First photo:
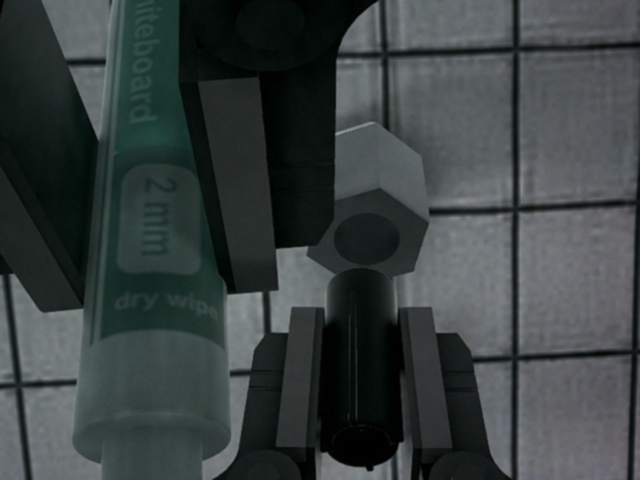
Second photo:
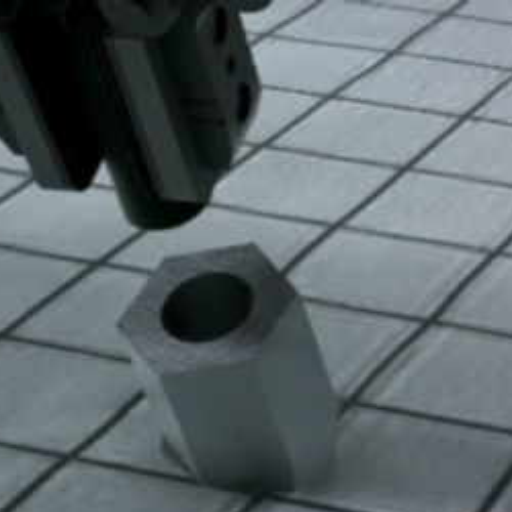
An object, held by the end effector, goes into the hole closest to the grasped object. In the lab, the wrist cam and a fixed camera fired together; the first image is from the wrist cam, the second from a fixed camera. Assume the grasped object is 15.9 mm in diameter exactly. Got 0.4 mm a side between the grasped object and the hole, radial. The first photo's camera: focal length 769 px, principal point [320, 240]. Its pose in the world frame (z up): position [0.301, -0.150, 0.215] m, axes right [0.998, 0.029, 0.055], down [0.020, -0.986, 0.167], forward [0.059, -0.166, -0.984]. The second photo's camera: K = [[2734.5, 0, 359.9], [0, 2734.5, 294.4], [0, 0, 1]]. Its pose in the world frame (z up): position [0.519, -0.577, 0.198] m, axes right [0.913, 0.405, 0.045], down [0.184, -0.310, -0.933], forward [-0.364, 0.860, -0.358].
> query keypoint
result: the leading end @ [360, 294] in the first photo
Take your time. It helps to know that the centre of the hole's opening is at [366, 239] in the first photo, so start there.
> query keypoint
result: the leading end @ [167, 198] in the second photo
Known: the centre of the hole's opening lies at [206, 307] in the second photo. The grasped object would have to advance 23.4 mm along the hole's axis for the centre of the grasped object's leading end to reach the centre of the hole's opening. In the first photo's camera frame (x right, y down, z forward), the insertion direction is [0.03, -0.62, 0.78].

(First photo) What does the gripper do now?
Move the object 1.7 mm right and 3.2 mm away from the camera. Then push it straight in.
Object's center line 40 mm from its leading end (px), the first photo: [361, 438]
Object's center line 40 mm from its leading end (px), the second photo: [100, 16]
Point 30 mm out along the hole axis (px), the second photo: [160, 185]
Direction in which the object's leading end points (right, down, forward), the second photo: [0.21, 0.69, 0.69]
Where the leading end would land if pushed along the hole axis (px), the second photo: [203, 292]
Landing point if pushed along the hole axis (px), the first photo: [359, 229]
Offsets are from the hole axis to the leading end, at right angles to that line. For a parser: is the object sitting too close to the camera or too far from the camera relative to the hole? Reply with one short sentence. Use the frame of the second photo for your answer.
It is too far from the camera.
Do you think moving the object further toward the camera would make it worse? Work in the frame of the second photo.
No
